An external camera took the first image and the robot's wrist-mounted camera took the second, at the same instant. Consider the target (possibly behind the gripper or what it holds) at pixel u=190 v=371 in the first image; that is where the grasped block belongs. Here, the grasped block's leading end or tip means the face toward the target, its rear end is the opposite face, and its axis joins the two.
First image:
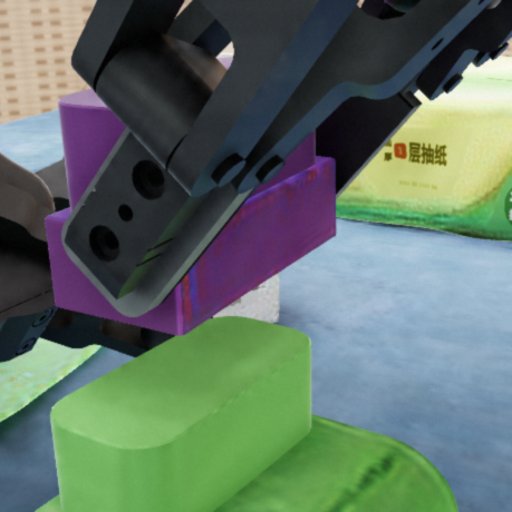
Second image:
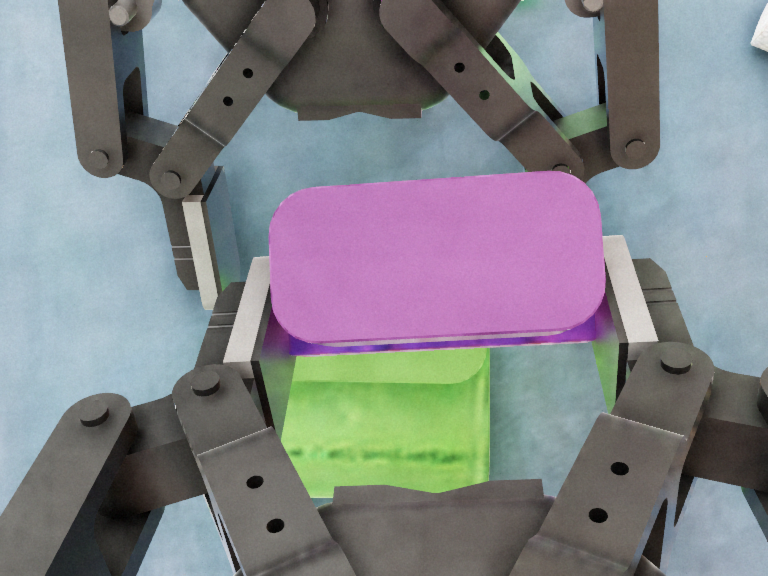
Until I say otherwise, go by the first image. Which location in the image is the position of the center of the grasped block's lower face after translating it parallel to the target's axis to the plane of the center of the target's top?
x=209, y=330

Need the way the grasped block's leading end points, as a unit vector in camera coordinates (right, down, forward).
[0.03, 0.92, 0.40]

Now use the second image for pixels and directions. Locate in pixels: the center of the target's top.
x=363, y=323

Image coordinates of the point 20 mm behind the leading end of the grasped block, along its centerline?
x=436, y=271

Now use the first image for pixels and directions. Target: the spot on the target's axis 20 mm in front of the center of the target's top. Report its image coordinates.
x=185, y=280

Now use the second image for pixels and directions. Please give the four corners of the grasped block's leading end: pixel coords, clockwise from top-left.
x=298, y=220, x=577, y=202, x=586, y=342, x=303, y=357

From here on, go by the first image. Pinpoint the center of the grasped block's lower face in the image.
x=206, y=270

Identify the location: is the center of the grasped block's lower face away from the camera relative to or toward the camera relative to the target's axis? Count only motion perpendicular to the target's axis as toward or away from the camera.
away

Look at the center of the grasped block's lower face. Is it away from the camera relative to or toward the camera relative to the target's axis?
away

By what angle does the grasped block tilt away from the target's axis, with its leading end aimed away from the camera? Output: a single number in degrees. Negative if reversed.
0.6

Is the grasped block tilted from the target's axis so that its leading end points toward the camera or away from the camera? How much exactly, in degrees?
0.6 degrees away

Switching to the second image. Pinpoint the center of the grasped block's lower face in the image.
x=439, y=280

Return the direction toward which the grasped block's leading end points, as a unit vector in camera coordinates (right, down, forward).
[0.09, 0.09, 0.99]

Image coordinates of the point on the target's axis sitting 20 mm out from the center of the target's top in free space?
x=354, y=318

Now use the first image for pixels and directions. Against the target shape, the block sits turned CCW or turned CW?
CCW

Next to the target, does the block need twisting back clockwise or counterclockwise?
clockwise

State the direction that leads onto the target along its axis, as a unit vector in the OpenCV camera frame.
[0.02, 0.92, 0.39]

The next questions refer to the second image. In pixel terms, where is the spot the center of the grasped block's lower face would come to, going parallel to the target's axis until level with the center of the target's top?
x=440, y=285

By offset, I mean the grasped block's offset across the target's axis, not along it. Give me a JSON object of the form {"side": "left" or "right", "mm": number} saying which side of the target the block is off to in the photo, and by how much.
{"side": "right", "mm": 19}

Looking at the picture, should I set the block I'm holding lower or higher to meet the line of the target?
lower

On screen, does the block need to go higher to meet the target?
No
